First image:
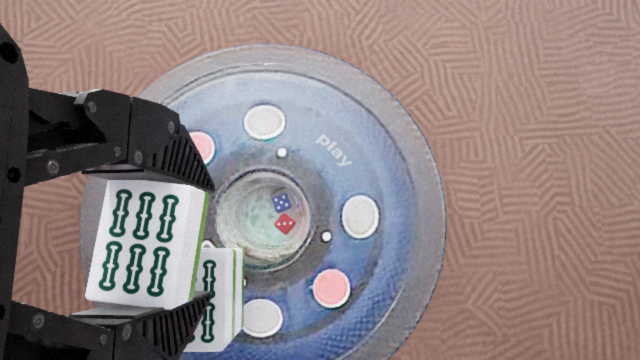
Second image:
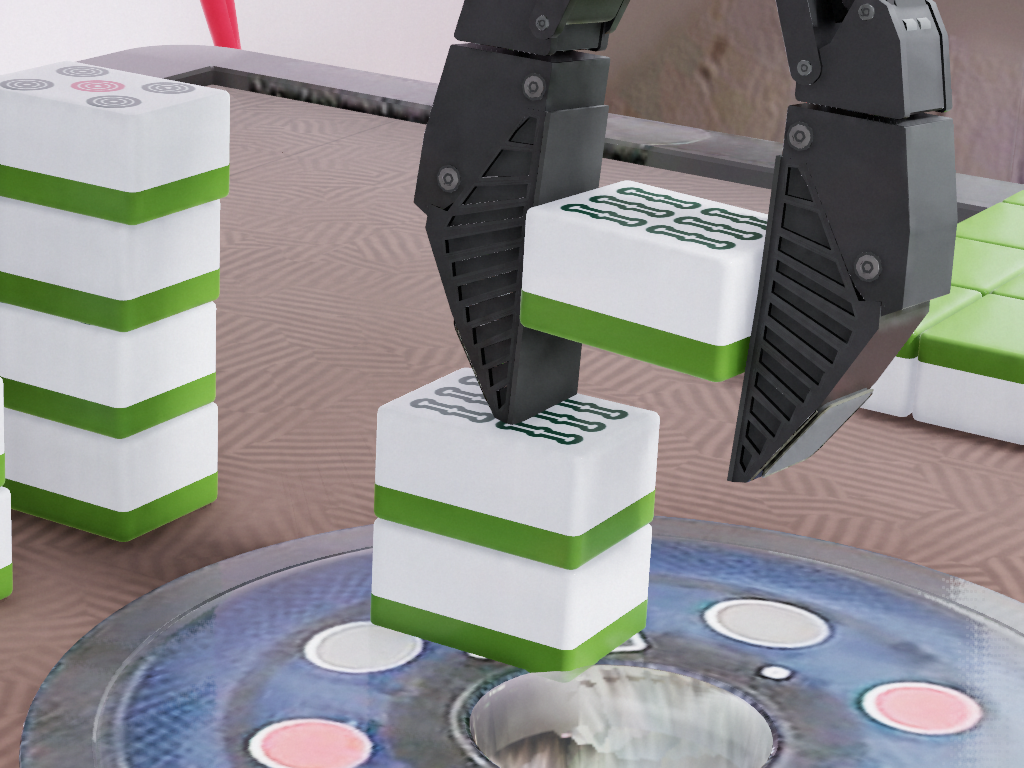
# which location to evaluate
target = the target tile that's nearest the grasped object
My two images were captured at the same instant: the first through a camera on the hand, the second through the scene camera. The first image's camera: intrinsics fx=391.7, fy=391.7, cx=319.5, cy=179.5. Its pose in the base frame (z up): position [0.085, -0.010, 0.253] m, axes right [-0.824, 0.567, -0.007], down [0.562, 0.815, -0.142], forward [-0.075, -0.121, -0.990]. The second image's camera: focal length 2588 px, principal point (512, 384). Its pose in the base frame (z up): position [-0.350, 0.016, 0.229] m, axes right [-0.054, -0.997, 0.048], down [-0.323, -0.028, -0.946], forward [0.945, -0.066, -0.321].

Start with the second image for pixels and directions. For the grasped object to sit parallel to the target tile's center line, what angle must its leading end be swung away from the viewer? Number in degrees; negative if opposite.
-0.6
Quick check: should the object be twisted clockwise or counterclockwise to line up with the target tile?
counterclockwise
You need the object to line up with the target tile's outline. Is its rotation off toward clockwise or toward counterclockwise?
It's off toward clockwise.
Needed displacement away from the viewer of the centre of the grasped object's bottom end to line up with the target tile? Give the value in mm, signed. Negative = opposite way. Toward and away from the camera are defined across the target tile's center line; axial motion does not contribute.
8.9
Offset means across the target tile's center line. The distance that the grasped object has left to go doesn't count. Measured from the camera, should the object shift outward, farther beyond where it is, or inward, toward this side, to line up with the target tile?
Outward
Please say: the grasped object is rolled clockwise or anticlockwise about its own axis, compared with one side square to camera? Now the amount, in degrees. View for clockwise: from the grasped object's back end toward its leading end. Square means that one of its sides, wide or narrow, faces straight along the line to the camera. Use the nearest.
clockwise, 33.4 degrees
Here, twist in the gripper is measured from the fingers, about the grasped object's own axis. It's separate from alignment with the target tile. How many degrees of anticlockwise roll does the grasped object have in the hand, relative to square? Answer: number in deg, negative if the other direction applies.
-6.8
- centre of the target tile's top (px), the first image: (189, 300)
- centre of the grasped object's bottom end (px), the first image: (164, 241)
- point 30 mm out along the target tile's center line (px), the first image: (165, 312)
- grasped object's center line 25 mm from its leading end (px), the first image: (139, 241)
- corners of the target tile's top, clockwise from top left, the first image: (156, 250), (226, 250), (223, 352), (151, 353)
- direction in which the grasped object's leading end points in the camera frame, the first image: [0.00, 0.15, 0.99]
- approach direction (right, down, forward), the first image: [0.01, 0.14, 0.99]
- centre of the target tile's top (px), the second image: (519, 408)
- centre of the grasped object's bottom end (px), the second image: (665, 336)
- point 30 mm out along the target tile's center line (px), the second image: (526, 270)
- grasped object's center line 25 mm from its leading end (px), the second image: (674, 217)
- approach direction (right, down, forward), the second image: [-0.05, 0.95, 0.32]
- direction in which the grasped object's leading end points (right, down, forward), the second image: [-0.05, 0.94, 0.33]
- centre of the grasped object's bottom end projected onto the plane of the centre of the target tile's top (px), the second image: (658, 431)
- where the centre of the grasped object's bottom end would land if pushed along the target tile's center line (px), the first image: (180, 240)
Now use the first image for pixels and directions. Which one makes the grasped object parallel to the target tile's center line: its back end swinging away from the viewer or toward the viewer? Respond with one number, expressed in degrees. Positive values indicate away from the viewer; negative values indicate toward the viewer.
0.5
